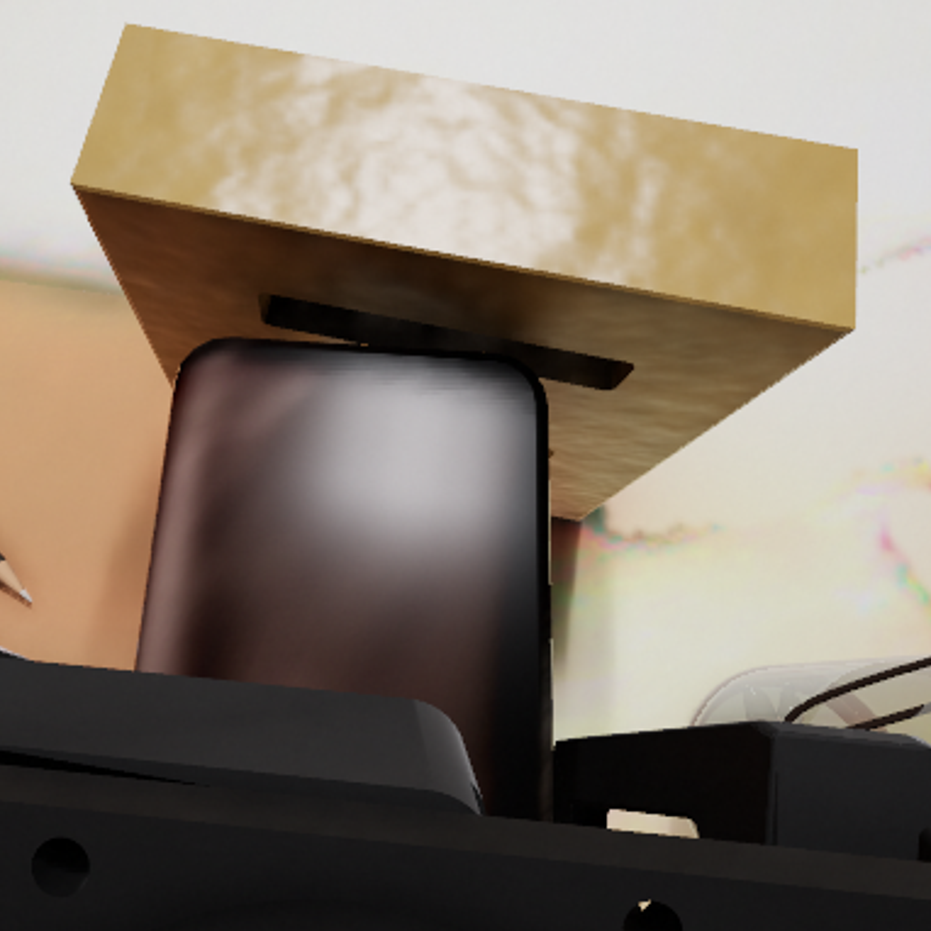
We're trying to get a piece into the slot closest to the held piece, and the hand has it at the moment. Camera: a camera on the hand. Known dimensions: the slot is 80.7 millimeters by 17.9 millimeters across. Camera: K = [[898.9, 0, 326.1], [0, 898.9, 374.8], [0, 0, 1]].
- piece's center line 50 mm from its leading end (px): [347, 590]
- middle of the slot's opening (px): [439, 343]
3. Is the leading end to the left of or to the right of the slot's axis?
left
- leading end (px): [362, 353]
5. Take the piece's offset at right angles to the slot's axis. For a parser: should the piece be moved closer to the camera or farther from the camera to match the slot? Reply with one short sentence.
It should be moved farther from the camera.
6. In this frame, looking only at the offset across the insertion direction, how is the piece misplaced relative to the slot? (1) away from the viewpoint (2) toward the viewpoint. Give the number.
2
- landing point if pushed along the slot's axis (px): [367, 325]
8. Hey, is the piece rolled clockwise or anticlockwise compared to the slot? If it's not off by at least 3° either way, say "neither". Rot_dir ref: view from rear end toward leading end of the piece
neither
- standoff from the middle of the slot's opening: 6.7 mm
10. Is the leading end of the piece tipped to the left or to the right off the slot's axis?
left
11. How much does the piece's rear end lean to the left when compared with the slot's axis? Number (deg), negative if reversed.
-7.7
